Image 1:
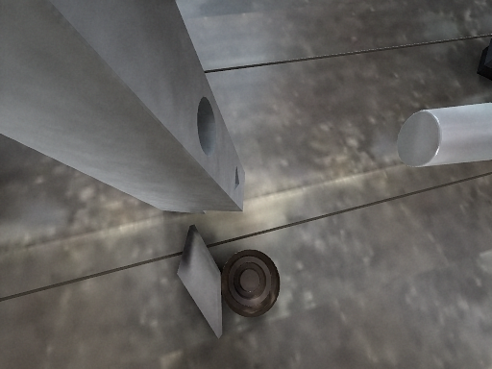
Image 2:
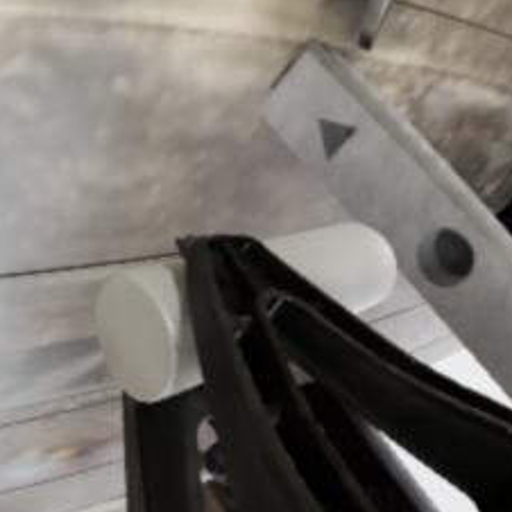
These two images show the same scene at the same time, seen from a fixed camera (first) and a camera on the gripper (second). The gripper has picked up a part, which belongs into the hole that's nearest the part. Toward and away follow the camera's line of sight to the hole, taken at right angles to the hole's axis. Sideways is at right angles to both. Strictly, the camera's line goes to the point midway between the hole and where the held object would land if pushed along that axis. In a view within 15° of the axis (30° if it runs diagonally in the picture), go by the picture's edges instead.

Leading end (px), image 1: (415, 140)
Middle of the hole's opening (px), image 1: (208, 128)
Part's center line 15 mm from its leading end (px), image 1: (460, 136)
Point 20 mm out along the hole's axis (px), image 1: (261, 127)
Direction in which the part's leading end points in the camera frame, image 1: [-0.99, 0.07, 0.07]
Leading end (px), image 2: (358, 263)
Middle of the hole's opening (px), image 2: (444, 256)
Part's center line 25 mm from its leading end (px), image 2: (298, 283)
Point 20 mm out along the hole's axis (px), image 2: (429, 264)
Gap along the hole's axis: 73 mm
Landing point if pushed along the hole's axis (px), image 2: (437, 238)
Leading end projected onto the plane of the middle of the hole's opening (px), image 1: (212, 143)
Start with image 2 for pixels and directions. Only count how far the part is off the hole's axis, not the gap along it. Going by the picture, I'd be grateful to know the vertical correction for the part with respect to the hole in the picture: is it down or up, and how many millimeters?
Down, 7 mm
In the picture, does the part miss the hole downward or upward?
It misses upward in the picture.
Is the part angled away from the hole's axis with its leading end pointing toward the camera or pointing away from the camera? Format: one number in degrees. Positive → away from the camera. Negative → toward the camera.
-6
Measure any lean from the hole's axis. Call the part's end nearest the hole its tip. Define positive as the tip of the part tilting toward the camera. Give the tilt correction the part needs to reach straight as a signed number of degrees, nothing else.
-6
